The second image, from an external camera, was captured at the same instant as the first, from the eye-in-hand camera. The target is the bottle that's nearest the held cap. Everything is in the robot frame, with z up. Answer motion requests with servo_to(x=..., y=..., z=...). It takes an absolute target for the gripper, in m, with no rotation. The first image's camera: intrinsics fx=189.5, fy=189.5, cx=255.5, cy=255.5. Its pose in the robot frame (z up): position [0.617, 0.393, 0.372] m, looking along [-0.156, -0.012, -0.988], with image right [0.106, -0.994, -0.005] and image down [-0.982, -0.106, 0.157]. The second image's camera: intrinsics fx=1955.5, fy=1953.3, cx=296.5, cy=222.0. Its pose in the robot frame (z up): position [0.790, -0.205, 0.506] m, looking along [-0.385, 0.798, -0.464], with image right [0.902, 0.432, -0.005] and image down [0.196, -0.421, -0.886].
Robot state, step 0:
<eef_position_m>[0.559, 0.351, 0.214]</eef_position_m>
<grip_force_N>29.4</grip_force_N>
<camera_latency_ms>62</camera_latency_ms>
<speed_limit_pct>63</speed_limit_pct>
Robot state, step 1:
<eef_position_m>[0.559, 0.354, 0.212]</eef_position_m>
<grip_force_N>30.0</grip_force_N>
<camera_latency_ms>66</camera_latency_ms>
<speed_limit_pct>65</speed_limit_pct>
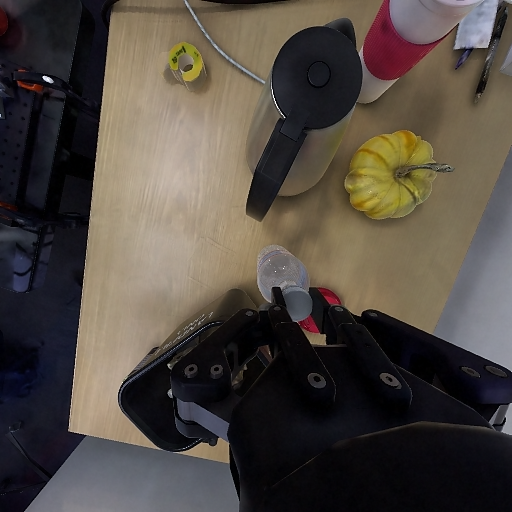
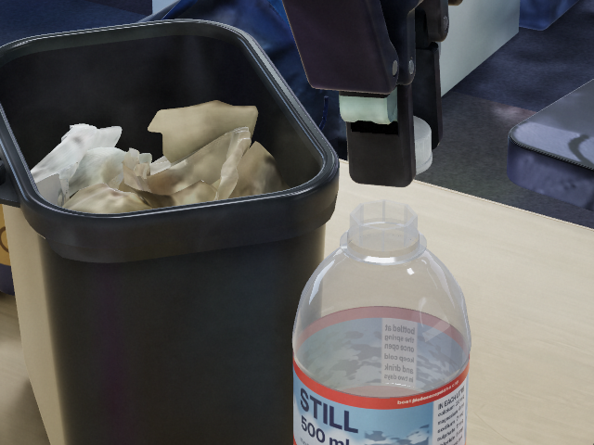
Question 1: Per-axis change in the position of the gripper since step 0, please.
[0.000, 0.003, -0.002]
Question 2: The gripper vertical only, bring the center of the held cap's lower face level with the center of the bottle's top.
servo_to(x=0.559, y=0.354, z=0.191)
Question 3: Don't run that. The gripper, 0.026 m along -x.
servo_to(x=0.533, y=0.354, z=0.212)
